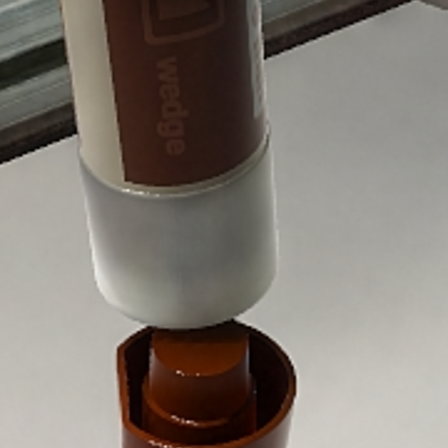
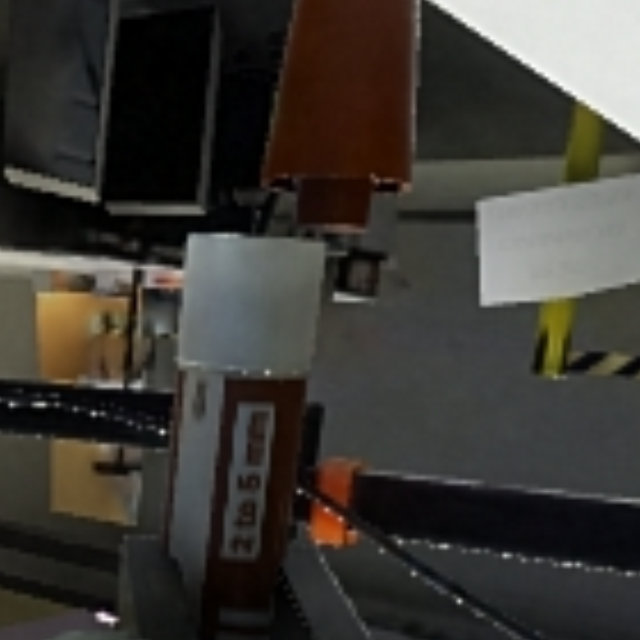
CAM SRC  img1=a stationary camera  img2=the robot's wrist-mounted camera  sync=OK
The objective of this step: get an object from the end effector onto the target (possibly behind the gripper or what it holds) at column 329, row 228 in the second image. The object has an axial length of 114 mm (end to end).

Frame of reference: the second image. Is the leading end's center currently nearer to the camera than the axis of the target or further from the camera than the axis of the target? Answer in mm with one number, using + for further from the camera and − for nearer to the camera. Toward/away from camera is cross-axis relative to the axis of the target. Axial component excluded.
0
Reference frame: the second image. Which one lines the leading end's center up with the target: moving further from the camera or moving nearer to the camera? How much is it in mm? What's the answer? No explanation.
0 mm
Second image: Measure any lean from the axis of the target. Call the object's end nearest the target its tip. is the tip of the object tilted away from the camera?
no
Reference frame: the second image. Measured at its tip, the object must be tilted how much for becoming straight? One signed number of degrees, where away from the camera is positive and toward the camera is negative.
+5°
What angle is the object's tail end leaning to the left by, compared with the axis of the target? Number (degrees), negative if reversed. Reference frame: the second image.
0
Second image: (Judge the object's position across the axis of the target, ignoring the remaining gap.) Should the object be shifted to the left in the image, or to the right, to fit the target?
It should be shifted to the right.
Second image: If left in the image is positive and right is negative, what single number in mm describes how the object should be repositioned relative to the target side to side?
-9 mm
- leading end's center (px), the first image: [187, 267]
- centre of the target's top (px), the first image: [200, 342]
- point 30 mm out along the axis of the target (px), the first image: [202, 86]
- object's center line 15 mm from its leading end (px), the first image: [174, 146]
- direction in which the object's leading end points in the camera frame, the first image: [0.08, 0.73, 0.68]
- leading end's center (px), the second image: [256, 236]
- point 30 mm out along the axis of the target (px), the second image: [302, 461]
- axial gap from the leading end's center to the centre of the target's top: 1 mm
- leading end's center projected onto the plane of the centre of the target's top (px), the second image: [257, 225]
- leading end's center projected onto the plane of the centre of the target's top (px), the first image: [187, 278]
